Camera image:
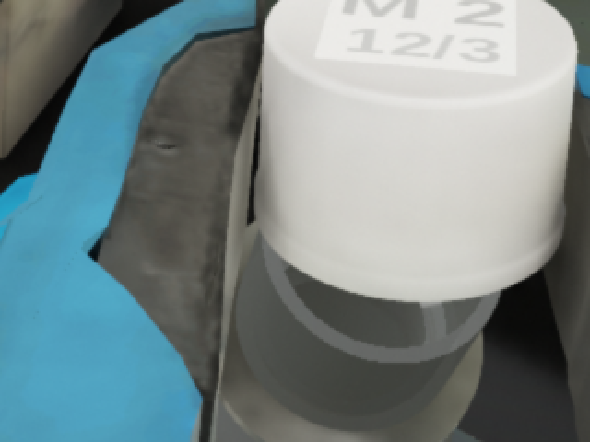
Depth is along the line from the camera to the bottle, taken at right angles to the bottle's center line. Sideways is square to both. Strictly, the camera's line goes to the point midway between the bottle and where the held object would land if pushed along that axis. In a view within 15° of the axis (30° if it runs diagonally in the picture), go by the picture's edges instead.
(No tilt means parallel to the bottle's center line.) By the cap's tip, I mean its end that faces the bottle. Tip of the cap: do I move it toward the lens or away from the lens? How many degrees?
Away from the lens, 21°
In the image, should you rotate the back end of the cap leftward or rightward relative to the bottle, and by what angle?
Rightward, 19°
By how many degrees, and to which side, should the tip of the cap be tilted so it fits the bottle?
19° to the left
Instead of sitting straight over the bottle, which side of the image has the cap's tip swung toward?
Right
